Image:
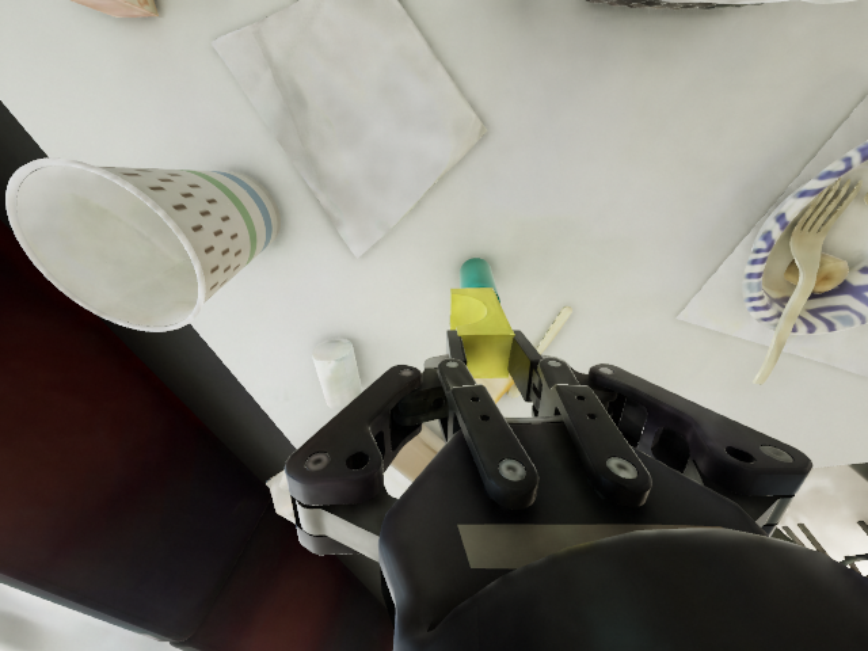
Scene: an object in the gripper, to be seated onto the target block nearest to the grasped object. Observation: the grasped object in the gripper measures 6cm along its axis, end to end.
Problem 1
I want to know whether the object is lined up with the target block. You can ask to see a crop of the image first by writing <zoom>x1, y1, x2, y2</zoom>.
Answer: <zoom>400, 260, 540, 400</zoom>
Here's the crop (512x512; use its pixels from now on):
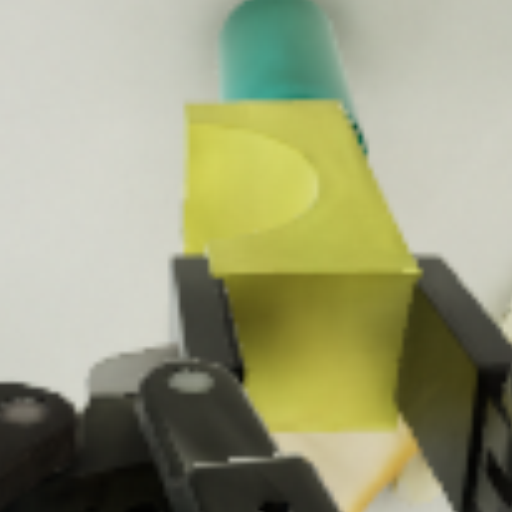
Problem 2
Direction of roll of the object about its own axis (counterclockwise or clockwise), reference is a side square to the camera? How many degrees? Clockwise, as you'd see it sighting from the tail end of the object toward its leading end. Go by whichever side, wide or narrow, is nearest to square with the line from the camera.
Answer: clockwise, 17°
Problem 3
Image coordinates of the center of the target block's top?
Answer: [294, 163]
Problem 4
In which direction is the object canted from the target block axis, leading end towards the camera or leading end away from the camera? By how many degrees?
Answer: away, 1°
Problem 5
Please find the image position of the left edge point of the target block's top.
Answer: [221, 175]
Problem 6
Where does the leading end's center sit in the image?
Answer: [257, 170]
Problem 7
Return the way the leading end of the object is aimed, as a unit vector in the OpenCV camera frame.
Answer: [-0.02, -0.51, 0.86]
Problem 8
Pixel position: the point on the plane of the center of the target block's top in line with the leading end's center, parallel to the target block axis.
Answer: [256, 164]
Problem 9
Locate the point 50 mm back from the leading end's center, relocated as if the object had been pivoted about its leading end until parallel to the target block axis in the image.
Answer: [275, 323]
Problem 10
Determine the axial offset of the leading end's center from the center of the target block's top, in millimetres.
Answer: 2 mm
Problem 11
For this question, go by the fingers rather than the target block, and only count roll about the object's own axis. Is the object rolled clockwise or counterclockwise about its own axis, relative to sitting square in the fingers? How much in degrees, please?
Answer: counterclockwise, 1°
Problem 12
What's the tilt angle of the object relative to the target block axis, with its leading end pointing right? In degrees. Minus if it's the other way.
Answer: -4
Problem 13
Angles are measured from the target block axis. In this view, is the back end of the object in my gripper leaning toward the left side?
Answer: No
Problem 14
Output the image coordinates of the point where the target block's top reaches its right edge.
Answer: [368, 152]
